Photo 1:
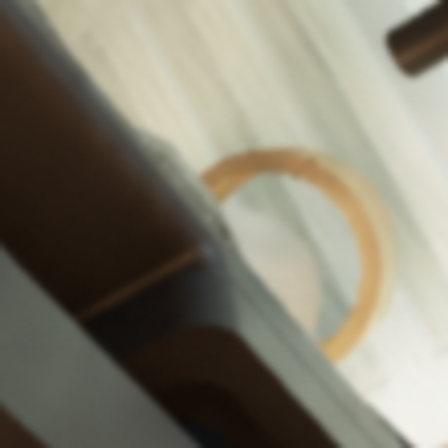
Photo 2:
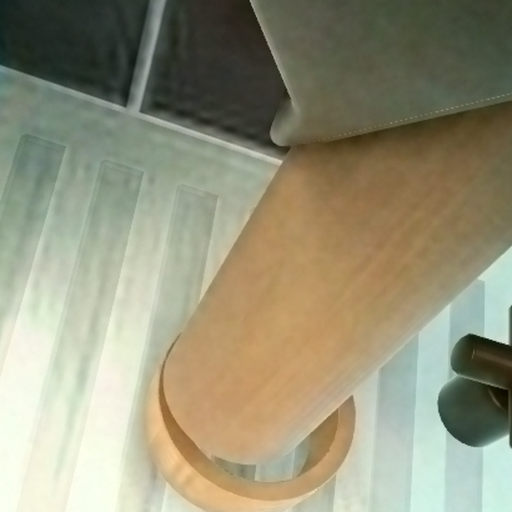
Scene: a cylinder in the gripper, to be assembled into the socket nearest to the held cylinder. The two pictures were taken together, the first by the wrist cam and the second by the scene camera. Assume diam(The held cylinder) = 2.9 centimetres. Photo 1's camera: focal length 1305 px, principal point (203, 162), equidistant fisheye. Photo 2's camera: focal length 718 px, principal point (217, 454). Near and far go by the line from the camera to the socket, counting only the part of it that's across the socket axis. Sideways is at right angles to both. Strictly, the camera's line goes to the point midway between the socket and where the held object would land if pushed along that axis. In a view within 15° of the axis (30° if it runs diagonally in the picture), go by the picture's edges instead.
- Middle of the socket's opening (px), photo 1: (268, 267)
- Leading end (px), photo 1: (240, 295)
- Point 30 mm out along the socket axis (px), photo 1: (208, 292)
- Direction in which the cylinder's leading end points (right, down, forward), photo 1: [0.35, 0.11, 0.93]
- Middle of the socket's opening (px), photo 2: (260, 400)
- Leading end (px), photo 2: (237, 394)
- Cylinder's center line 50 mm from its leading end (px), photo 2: (391, 203)
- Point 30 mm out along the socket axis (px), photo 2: (325, 326)
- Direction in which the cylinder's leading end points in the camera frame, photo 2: [-0.37, 0.42, 0.83]
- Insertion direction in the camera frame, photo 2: [-0.28, 0.31, 0.91]
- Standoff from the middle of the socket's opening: 4 mm
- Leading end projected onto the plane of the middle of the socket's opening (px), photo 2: (231, 401)
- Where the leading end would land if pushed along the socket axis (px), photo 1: (246, 292)

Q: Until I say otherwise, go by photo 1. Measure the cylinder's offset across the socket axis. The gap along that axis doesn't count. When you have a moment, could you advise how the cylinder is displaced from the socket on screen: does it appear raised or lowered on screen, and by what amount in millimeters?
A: Lowered, 2 mm

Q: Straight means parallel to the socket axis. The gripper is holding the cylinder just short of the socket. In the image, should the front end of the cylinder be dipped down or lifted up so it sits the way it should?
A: up

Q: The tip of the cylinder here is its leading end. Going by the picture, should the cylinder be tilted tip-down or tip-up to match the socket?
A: tip-up

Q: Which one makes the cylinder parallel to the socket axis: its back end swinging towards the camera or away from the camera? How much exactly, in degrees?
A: Away, 4 degrees

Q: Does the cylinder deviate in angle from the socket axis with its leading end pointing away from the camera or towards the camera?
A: Away

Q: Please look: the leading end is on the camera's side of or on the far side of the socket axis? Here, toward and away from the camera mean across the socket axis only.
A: Far side

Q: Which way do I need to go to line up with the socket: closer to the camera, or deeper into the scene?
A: Closer to the camera.

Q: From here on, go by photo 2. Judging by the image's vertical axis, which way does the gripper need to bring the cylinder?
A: Up

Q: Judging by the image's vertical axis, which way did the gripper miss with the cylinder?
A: Down
